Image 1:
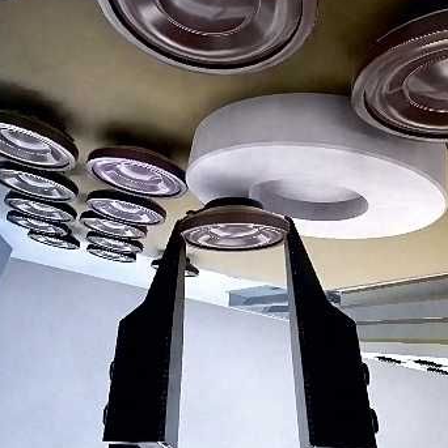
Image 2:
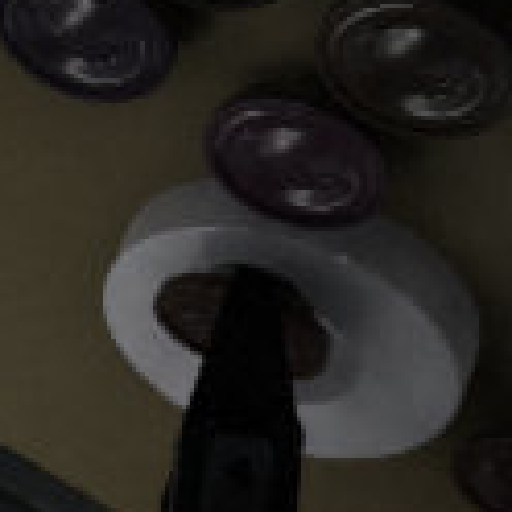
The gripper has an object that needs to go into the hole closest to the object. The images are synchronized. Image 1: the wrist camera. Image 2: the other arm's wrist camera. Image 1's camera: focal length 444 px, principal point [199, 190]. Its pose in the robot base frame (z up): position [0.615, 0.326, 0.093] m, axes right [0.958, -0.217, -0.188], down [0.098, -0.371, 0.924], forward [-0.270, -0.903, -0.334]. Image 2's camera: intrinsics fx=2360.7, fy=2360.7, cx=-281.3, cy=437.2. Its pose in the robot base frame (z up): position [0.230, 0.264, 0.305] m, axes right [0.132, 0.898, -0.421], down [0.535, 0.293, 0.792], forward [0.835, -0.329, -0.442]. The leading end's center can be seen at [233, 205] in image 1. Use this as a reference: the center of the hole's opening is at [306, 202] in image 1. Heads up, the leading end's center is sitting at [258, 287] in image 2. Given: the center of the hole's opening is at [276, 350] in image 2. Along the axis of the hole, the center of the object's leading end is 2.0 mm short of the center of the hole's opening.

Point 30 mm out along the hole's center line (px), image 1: [294, 309]
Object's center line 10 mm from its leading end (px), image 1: [234, 237]
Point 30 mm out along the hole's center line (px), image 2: [224, 476]
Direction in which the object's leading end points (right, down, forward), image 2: [0.41, -0.87, 0.28]
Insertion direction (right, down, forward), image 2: [0.42, -0.79, 0.44]
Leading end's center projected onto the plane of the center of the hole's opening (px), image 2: [262, 278]
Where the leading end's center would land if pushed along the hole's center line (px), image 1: [234, 199]

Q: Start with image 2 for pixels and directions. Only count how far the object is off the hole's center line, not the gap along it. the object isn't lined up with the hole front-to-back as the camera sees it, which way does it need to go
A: back, away from the camera

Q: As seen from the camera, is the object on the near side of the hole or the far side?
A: near

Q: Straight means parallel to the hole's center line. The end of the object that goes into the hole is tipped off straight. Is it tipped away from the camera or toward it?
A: toward

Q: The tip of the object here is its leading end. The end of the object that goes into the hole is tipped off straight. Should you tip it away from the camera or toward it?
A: away

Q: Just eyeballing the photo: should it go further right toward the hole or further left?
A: It should go further right.

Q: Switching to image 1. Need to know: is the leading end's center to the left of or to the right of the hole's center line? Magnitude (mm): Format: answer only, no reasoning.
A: Left, 21 mm

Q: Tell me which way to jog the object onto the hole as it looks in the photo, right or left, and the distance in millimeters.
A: Right, 21 millimeters
